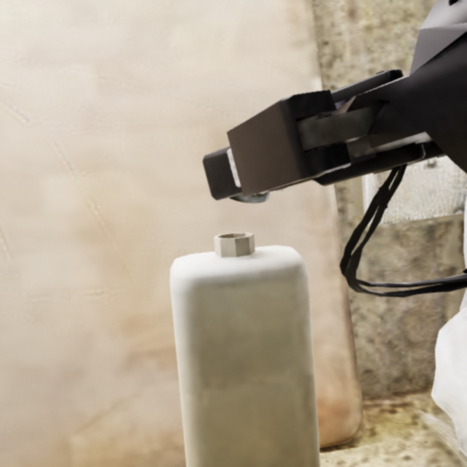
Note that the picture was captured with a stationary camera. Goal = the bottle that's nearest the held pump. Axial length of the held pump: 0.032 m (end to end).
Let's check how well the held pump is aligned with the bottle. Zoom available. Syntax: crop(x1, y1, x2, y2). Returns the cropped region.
crop(190, 170, 310, 290)
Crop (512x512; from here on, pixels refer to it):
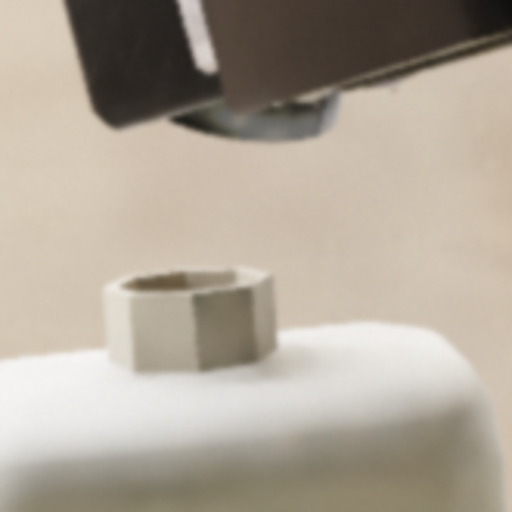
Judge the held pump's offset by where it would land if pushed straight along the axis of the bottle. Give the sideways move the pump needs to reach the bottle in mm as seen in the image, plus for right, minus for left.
-7 mm
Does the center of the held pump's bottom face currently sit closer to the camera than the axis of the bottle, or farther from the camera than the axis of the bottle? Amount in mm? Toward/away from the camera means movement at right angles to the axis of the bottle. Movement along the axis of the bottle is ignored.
Unclear from this view: probably between 14 mm closer and 3 mm closer. A closer look or another angle would help.
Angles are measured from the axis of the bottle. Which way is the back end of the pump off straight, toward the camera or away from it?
Toward the camera, by 13°.
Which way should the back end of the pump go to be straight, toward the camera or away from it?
Away from the camera, by 13°.
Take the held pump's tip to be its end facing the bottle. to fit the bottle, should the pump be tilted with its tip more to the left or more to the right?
right
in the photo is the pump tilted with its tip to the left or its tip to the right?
left
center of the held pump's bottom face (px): (236, 105)
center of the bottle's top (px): (187, 281)
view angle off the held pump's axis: 73 degrees
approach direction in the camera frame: [0.07, 0.99, 0.14]
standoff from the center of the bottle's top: 20 mm
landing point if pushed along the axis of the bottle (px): (249, 283)
